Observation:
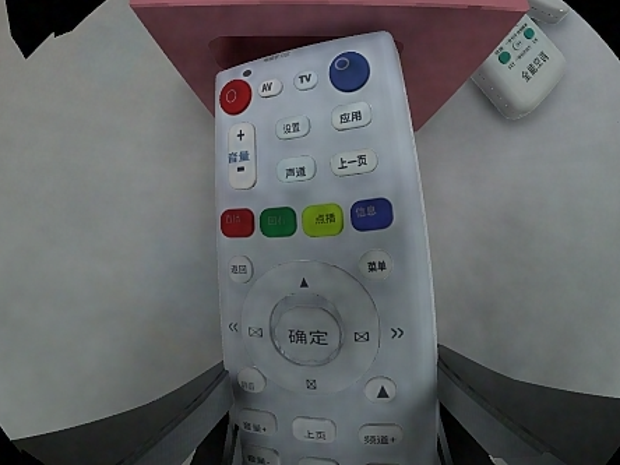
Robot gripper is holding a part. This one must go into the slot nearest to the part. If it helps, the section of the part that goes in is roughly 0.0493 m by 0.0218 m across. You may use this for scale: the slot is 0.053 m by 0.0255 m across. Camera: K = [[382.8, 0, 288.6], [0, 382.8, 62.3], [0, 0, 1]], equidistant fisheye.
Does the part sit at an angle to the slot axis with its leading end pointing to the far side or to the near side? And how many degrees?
1° to the far side

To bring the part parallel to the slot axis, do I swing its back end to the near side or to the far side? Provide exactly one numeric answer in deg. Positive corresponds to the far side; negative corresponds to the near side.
1

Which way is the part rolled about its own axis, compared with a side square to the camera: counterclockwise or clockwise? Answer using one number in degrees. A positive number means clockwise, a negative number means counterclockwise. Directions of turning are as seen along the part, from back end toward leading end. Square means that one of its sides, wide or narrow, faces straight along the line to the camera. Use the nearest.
-19

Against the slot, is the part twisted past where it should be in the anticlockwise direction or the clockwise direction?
anticlockwise

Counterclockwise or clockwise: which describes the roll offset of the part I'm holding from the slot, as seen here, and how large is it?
Counterclockwise, 21°.

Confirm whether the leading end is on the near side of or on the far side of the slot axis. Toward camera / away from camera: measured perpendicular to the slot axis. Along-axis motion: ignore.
near side

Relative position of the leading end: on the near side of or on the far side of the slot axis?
near side

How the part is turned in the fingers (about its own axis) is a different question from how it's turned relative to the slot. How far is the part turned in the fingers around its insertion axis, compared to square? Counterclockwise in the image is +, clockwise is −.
18°

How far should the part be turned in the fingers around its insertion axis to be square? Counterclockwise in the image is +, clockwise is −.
-18°

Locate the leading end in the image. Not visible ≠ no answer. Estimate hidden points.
[304, 58]

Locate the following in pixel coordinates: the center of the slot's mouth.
[306, 57]

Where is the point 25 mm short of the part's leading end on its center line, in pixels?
[312, 148]

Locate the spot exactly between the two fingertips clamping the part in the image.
[329, 377]

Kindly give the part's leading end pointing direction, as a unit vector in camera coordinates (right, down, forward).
[-0.06, -0.90, 0.44]

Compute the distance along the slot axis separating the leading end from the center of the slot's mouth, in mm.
2

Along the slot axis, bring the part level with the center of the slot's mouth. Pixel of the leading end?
[304, 53]

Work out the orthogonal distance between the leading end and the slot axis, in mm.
3
